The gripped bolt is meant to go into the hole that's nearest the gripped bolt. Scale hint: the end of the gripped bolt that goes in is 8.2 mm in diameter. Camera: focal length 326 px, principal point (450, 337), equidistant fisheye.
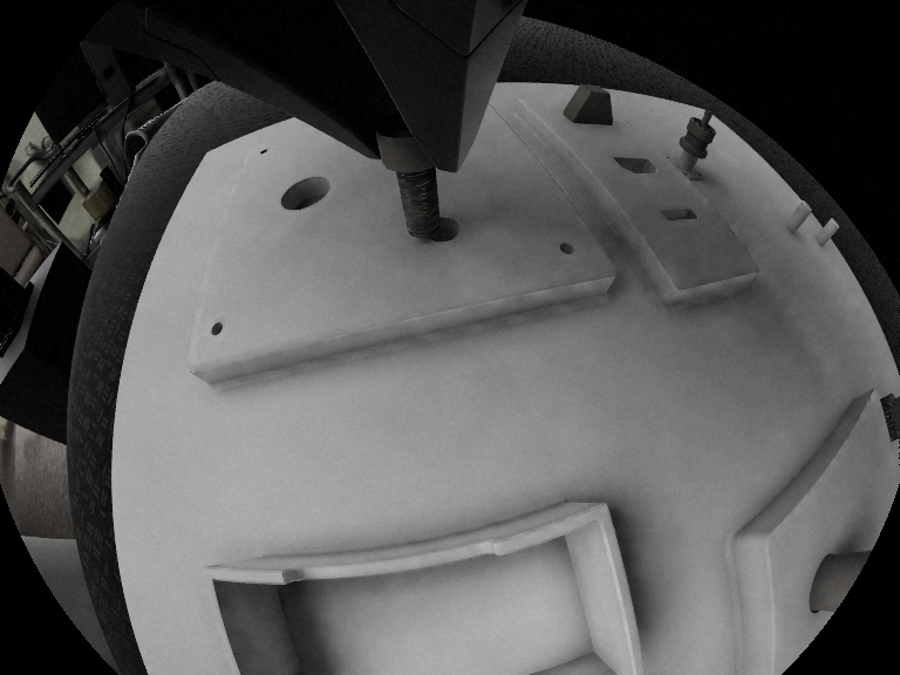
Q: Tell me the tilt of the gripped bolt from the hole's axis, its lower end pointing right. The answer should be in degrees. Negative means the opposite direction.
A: 1

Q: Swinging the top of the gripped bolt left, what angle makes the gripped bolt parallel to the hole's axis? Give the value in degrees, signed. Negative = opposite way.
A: -1

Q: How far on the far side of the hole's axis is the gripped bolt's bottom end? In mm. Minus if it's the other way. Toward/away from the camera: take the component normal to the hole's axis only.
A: -1.2

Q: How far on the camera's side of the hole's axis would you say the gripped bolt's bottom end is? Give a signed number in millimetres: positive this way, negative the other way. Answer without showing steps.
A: 1.2

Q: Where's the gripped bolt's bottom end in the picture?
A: (423, 226)

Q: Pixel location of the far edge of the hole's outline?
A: (440, 217)

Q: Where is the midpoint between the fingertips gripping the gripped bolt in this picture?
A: (414, 152)

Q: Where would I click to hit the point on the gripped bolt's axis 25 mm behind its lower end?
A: (411, 136)

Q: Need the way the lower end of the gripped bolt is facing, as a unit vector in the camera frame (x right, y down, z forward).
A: [0.04, 0.44, 0.89]

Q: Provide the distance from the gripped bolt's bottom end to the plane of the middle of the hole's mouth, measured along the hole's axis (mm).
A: 2.6 mm

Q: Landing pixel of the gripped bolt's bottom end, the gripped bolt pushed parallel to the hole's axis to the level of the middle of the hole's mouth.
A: (424, 233)

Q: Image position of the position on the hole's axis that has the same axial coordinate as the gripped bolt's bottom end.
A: (441, 221)

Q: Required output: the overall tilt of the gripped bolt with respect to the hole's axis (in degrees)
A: 1°
